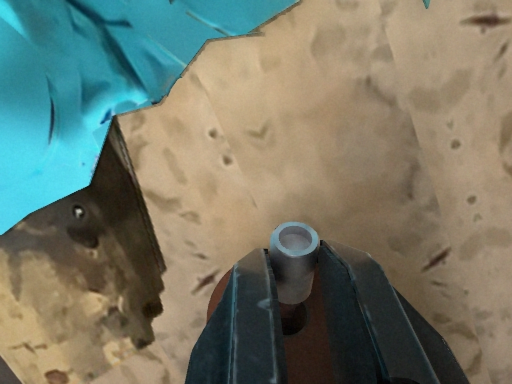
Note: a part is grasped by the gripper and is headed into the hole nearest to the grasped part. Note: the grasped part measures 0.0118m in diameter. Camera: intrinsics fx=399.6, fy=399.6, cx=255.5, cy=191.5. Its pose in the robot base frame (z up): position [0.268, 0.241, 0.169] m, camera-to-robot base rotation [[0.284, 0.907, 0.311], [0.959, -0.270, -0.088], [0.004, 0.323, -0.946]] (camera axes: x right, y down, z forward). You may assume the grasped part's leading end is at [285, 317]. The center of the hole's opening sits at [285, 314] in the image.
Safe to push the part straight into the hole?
Not yet. Tilt the part's tail end 4.6° nearer to the camera, pivoting on its leading end. Move the part 4.1 mm further from the camera. Then push it straight in.
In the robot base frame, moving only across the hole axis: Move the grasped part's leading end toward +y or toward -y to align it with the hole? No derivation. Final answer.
+y
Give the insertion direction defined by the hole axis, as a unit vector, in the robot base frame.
[0.85, -0.25, -0.46]
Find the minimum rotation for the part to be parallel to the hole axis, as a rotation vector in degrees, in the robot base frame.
[2, 4, 1]
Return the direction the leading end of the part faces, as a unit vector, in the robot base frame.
[0.88, -0.28, -0.39]
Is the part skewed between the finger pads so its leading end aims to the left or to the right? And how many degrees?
left, 0.7°
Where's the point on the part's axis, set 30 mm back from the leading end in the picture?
[293, 251]
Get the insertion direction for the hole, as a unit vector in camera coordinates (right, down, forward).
[0.00, 0.69, 0.72]
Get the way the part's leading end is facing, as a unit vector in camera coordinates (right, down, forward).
[-0.02, 0.74, 0.67]
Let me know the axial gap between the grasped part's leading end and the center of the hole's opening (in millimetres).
6.3 mm
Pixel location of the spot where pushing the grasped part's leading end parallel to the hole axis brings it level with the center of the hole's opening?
[284, 326]
